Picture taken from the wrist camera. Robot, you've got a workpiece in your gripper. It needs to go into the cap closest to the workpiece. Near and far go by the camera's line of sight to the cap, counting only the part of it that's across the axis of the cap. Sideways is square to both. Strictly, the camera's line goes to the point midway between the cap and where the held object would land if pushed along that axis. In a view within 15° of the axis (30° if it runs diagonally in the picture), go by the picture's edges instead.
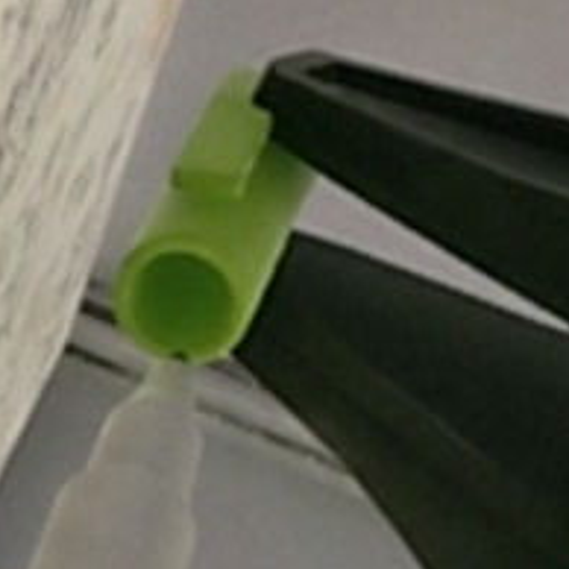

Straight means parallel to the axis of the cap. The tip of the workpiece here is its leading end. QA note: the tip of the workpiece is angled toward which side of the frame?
Left
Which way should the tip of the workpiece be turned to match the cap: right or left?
Right
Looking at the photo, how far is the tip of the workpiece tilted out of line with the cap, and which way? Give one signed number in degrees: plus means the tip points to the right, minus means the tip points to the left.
-4°
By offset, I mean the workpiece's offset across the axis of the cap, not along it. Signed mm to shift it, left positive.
1.9 mm
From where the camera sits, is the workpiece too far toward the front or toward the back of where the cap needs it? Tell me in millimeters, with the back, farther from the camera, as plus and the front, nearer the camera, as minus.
+2.9 mm
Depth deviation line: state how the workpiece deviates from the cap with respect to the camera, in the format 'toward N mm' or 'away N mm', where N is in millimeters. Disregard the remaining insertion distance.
away 2.9 mm
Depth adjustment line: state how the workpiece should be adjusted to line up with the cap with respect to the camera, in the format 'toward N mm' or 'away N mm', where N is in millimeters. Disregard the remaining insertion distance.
toward 2.9 mm
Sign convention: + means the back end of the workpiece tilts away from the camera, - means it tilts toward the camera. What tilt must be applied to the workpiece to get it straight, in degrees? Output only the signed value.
-7
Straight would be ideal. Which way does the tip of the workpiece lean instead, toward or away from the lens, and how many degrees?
Toward the lens, 7°
